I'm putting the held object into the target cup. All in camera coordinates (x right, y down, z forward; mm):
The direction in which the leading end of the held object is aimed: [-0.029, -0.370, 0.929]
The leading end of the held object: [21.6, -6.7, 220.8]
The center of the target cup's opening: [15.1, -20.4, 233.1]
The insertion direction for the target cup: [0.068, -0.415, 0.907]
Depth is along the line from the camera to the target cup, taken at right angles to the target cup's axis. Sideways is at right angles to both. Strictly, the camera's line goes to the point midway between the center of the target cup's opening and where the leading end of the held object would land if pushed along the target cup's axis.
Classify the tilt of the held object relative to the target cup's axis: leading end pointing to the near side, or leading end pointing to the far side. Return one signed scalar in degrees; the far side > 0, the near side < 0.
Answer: 2.6
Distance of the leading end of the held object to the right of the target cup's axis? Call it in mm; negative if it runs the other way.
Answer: 7.3
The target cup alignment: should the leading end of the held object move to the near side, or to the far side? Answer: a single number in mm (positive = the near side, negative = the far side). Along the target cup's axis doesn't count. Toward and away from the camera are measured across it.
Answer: 7.8
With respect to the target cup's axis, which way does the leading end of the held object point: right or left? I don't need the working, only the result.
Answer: Left
